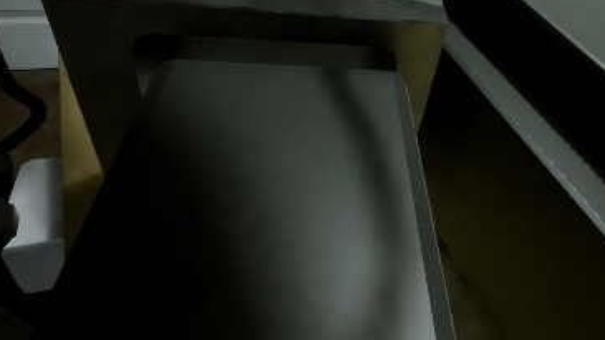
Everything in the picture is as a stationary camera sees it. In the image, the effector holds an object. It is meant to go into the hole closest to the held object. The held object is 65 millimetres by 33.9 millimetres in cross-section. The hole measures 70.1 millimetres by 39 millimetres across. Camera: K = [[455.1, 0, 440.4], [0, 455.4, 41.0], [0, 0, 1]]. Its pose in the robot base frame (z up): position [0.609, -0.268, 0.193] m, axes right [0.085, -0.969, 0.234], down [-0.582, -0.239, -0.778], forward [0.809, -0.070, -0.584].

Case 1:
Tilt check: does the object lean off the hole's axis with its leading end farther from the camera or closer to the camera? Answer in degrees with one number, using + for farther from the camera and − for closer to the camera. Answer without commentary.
2.5
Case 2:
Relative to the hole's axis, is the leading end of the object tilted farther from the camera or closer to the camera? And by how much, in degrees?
Farther, 2.5°
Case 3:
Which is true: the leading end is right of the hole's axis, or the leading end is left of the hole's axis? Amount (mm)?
Right, 4.5 mm
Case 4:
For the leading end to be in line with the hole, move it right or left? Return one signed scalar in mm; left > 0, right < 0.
4.5
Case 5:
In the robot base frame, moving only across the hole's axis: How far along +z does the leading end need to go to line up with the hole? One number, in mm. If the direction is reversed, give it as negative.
-0.5
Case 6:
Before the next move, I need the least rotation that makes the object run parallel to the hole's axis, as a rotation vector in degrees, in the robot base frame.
[1, -2, 0]
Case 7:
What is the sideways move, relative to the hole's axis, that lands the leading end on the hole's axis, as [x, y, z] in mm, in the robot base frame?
[-1.2, 4.4, -0.5]
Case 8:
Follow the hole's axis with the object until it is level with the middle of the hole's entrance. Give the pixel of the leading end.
(290, 91)
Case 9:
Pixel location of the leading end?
(288, 103)
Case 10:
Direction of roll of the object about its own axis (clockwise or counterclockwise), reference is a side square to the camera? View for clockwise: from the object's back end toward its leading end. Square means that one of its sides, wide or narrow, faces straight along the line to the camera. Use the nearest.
Counterclockwise
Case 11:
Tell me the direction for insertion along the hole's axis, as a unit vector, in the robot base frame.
[0.96, 0.26, 0.00]
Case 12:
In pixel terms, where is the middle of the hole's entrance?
(273, 91)
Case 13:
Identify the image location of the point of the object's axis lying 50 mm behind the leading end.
(271, 272)
